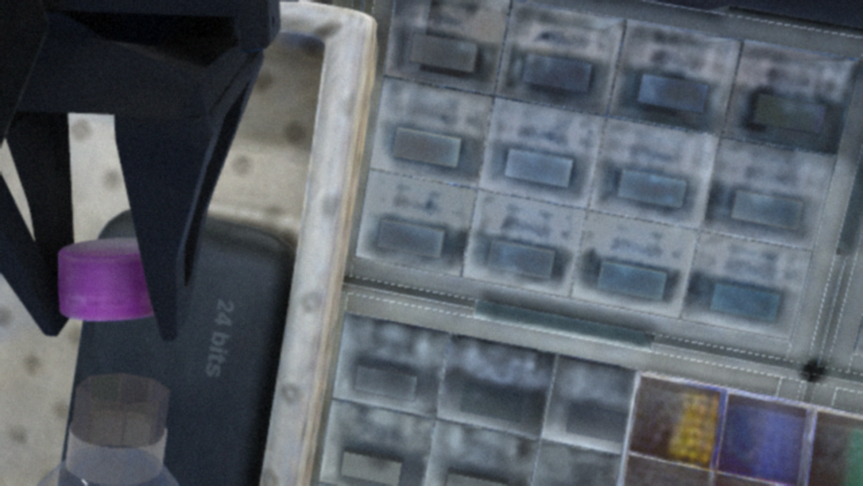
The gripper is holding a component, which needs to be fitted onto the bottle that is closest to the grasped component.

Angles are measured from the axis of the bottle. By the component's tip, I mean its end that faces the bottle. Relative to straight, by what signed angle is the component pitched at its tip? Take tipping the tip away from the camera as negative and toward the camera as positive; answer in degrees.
+3°
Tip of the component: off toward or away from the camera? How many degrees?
Toward, 3°
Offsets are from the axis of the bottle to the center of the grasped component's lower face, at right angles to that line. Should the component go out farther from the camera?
No
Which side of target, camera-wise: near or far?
Far.
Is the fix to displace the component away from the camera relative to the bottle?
No
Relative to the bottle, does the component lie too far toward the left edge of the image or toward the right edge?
It lies too far toward the left edge.
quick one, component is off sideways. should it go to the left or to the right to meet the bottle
to the right
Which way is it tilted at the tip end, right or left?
right
